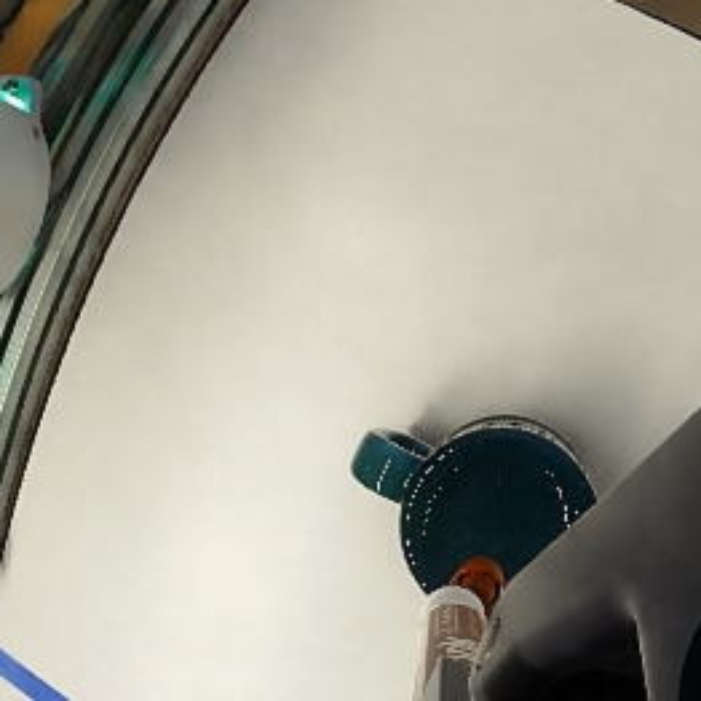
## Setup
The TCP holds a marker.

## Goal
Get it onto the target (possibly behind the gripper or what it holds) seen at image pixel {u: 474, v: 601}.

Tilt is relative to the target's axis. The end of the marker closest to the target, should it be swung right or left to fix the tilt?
It should be swung right.
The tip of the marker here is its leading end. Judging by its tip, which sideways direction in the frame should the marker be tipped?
Right
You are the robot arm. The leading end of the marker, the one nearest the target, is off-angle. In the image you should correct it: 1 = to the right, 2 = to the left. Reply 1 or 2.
1
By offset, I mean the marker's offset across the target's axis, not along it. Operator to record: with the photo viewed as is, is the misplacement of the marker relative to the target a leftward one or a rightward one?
Leftward
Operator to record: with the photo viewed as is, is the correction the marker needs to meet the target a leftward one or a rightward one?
Rightward
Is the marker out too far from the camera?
Yes
